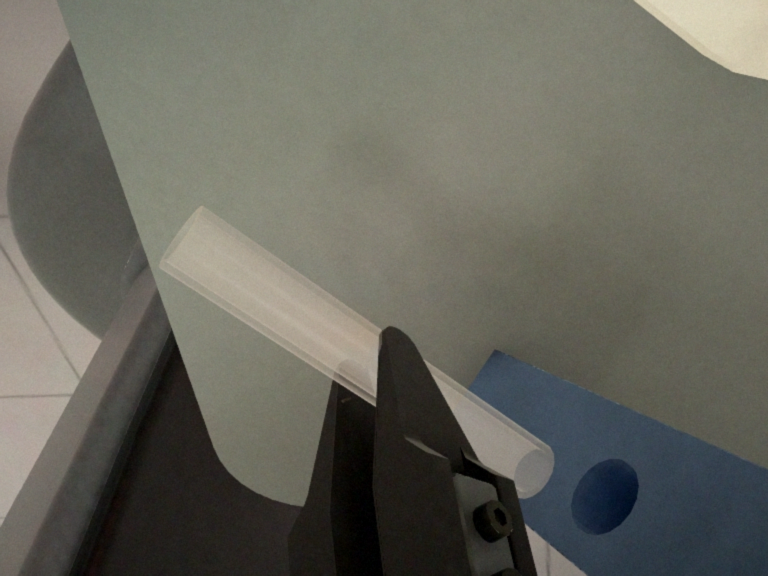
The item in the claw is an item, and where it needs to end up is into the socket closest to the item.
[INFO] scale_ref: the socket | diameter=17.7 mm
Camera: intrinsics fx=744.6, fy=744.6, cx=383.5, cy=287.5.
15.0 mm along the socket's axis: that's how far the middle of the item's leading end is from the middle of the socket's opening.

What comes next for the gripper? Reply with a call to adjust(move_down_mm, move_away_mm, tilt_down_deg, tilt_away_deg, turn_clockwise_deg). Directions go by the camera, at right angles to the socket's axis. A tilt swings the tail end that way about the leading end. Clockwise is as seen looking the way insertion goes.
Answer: adjust(-4.5, -5.7, -1, 0, 0)
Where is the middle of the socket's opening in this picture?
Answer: (603, 495)
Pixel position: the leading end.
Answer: (531, 470)
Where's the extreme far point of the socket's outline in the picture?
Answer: (579, 479)
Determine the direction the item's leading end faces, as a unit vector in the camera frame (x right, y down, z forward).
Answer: [0.76, 0.55, 0.36]
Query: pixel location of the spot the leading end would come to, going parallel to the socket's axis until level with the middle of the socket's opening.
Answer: (576, 502)
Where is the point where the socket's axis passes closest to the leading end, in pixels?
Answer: (557, 462)
